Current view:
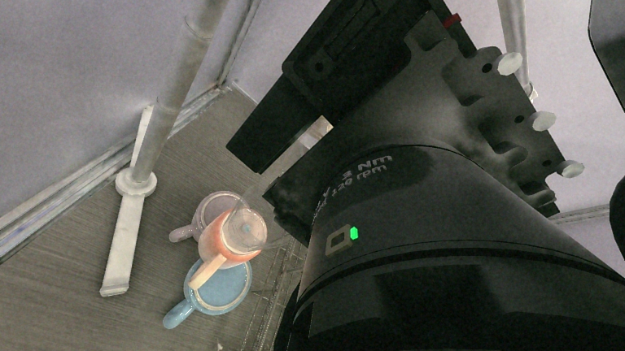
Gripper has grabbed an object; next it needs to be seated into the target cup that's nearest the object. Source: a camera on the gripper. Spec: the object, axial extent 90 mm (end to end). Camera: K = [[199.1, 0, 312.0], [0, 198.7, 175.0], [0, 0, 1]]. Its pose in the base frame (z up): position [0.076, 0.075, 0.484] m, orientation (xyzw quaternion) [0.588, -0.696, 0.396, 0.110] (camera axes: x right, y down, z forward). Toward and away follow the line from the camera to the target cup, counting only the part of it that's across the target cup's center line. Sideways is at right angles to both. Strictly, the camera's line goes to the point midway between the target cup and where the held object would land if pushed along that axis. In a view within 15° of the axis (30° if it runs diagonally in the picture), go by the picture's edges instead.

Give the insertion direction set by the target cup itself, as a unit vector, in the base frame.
[0.00, 0.00, -1.00]
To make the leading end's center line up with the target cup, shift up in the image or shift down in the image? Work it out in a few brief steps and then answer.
Leading end at (284, 197), target cup at (273, 211)
Gap along the axis ≈ 32.1 mm
Pushed straight in, it lands at (270, 206)
Its miss has a component of 6.1 px up in the image
Scale that way ≈ 0.81 px/mm
Offset = 6.1 / 0.81 = 7.5 mm
Answer: down
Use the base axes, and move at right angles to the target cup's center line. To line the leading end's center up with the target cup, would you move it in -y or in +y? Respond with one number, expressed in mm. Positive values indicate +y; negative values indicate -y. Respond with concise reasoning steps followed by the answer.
Move down in the image ≈ 7.5 mm, along [-0.93, -0.38, 0.00]
Move away from the camera ≈ -0.1 mm, along [0.38, -0.93, 0.00]
y: 7.5 × -0.38 + -0.1 × -0.93 = -2.8 mm
Answer: -2.8
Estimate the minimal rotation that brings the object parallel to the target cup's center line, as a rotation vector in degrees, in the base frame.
[1, 2, 0]
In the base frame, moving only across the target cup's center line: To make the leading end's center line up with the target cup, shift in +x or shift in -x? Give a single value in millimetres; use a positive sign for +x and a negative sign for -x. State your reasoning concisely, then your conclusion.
Move down in the image ≈ 7.5 mm, along [-0.93, -0.38, 0.00]
Move away from the camera ≈ -0.1 mm, along [0.38, -0.93, 0.00]
x: 7.5 × -0.93 + -0.1 × 0.38 = -7.0 mm
Answer: -7.0
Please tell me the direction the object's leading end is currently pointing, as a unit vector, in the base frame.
[0.03, -0.01, -1.00]
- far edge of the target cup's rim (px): (293, 198)
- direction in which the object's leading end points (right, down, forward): [-0.62, 0.39, 0.68]
